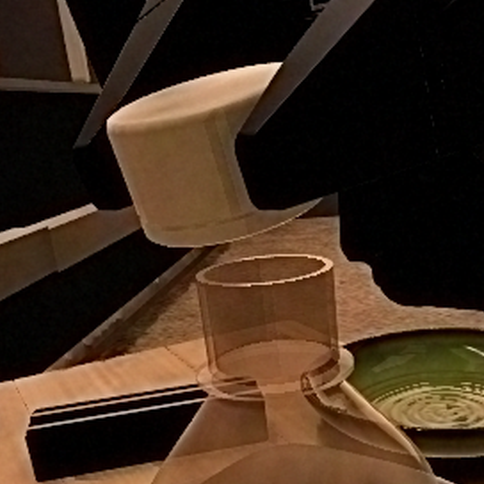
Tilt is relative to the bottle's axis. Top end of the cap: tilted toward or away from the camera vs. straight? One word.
toward

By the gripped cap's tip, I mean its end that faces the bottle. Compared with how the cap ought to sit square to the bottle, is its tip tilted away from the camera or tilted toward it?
Away from the camera

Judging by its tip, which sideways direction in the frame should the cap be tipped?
Left

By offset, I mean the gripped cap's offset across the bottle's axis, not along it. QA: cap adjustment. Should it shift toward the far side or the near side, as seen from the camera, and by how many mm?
Far side, 3.0 mm

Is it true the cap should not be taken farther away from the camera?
No

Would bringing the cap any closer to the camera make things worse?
Yes

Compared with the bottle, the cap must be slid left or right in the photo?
Right

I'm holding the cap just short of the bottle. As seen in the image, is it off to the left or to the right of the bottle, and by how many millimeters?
To the left, 3.5 mm

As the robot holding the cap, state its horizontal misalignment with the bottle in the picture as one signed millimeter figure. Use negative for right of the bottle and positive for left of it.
+3.5 mm
